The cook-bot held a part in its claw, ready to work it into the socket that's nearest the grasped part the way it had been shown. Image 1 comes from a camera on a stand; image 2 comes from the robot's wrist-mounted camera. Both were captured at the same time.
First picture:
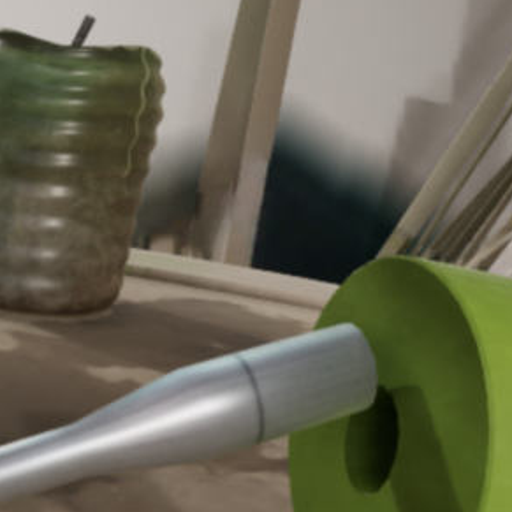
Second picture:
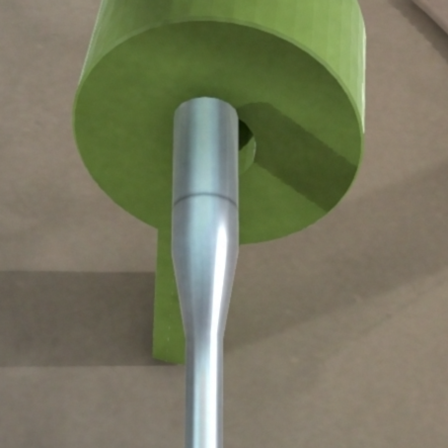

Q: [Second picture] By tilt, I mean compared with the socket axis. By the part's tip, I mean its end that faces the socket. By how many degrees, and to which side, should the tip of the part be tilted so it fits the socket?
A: 7.2° to the right
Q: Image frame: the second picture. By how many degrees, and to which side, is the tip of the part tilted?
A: 7.2° to the left
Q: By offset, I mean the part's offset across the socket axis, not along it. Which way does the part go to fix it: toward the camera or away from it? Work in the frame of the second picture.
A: Away from the camera, 11.9 mm.
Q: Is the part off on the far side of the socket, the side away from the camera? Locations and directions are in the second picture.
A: No
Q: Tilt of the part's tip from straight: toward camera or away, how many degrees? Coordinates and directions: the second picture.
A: Toward, 19.6°
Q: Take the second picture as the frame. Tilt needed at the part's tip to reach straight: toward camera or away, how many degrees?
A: Away, 19.6°
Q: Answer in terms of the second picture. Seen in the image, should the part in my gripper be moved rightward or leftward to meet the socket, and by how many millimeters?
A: Rightward, 3.4 mm
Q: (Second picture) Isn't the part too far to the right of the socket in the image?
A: No
